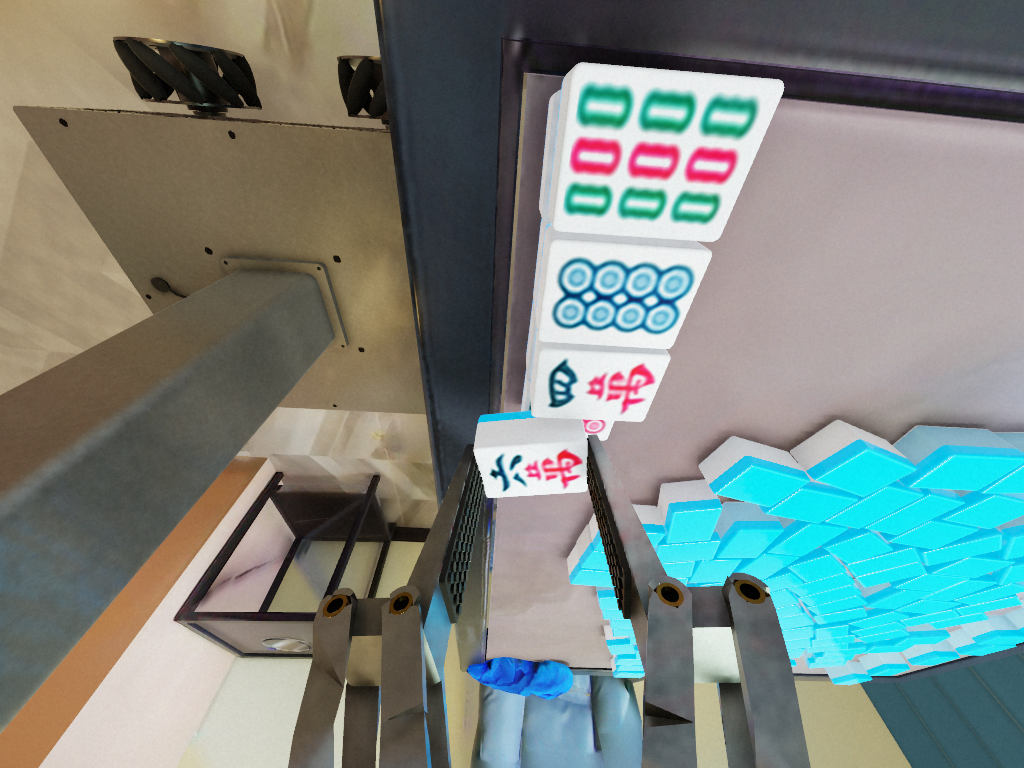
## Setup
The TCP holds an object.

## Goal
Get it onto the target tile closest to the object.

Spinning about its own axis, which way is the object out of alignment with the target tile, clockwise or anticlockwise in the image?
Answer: It's out anticlockwise.

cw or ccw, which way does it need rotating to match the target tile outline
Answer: cw

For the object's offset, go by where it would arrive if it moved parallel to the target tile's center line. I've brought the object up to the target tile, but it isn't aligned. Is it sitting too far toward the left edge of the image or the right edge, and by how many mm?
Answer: The left edge, 22 mm

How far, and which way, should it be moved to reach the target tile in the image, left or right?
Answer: 22 mm right

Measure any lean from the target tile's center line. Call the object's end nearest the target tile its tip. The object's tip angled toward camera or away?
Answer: away
